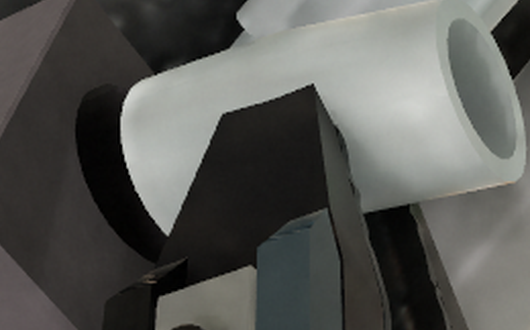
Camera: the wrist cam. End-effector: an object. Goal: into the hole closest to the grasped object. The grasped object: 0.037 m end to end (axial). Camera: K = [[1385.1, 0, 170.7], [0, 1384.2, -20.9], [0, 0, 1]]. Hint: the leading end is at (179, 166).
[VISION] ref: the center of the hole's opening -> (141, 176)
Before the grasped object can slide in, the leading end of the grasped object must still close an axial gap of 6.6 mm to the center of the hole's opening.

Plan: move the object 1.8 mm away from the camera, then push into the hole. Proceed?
Not yet. Tilt the object's tail end 5° up in the image, pivoting on its leading end. Then make that move, and slide it straight in.
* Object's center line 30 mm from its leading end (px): (420, 104)
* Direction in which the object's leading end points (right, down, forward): [-0.79, 0.28, 0.55]
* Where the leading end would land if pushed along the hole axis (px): (133, 182)
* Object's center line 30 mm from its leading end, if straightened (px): (415, 80)
